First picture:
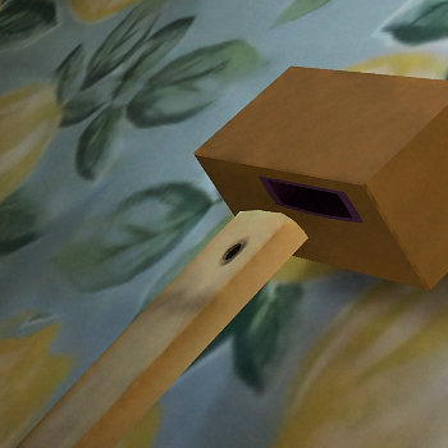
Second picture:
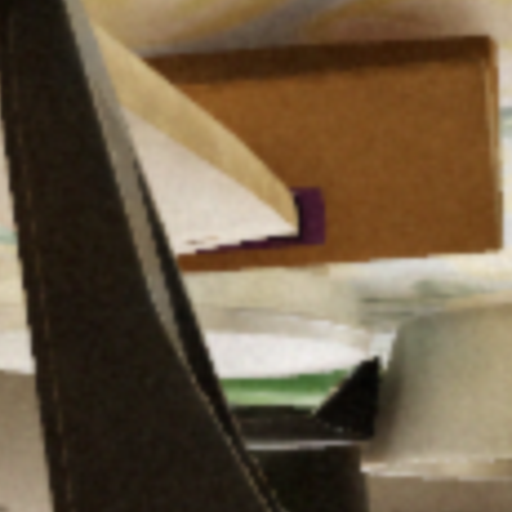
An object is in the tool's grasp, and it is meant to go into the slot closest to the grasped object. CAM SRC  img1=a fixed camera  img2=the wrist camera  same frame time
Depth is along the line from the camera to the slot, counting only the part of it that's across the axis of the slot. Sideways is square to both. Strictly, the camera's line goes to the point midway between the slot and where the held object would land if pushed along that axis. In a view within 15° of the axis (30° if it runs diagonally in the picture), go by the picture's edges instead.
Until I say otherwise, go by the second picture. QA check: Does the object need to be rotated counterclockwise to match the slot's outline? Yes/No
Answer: No
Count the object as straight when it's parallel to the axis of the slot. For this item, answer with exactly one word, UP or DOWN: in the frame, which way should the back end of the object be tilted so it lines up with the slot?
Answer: DOWN
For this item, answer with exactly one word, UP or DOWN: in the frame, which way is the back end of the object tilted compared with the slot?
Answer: UP
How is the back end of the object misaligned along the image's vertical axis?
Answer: Tilted up
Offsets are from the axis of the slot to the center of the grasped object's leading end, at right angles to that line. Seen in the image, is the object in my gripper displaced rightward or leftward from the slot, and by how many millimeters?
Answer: Rightward, 1.6 mm
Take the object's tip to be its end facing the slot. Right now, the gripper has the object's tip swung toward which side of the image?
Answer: Left
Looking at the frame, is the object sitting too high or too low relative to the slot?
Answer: Too low
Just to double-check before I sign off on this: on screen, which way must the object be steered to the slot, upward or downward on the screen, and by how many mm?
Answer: Upward, 0.8 mm
